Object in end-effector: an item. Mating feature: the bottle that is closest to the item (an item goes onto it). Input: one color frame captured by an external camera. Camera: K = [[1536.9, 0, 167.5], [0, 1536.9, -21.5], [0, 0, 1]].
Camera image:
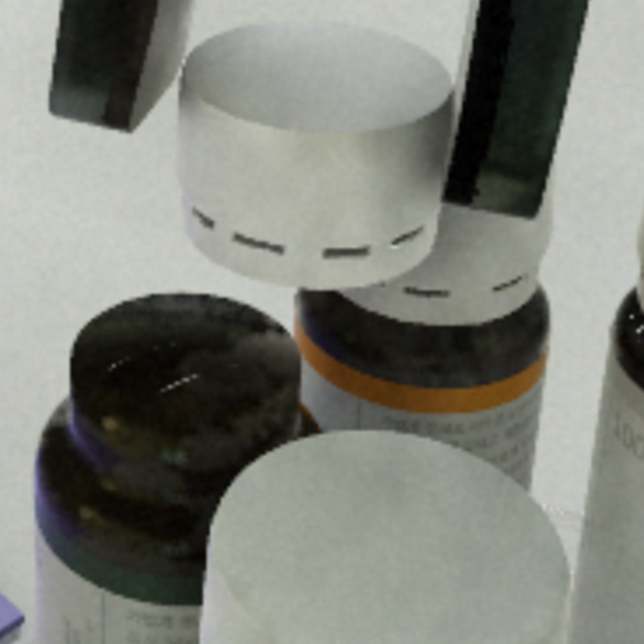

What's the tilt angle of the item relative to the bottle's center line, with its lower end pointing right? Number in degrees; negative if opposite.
0
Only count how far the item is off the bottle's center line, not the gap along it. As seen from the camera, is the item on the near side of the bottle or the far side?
far
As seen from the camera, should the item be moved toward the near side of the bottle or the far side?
near
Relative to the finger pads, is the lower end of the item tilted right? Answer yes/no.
Yes
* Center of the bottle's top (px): (186, 356)
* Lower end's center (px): (308, 221)
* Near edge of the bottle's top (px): (178, 431)
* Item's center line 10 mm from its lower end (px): (314, 110)
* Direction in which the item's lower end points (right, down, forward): [-0.02, 0.93, 0.36]
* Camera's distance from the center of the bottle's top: 12.4 cm
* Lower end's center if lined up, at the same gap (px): (188, 269)
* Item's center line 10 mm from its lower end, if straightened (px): (314, 110)
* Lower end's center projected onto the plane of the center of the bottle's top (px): (302, 304)
